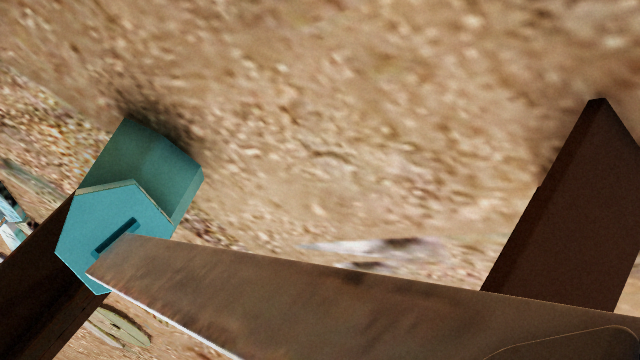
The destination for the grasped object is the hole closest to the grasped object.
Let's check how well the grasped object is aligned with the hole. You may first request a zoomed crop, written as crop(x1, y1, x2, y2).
crop(10, 170, 160, 320)
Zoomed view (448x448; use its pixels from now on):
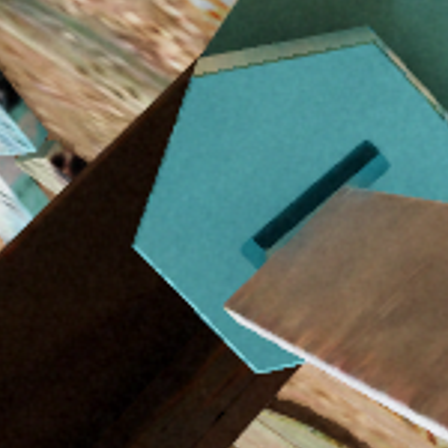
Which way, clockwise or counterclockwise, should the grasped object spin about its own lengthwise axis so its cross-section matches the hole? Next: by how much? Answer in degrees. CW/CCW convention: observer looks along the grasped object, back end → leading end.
clockwise, 2 degrees
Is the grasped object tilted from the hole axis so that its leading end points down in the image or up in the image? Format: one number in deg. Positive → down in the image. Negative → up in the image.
6
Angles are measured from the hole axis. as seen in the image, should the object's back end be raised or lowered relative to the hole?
it should be lowered.
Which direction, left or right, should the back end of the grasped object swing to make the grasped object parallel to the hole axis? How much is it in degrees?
left, 10 degrees
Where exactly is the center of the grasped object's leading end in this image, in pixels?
(293, 253)
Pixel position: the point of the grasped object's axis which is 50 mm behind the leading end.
(388, 285)
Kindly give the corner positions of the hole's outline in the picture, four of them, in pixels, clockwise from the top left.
(237, 249), (366, 137), (393, 165), (264, 277)
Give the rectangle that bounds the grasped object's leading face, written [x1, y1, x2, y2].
[220, 183, 363, 324]
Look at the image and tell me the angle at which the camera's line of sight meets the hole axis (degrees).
9 degrees
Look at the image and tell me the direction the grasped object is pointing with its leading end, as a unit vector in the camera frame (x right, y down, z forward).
[-0.43, 0.03, 0.90]
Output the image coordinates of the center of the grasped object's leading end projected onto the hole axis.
(319, 248)
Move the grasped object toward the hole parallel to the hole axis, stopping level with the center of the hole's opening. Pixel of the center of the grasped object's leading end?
(292, 211)
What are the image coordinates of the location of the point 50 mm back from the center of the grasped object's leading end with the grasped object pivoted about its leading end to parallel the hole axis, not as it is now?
(295, 353)
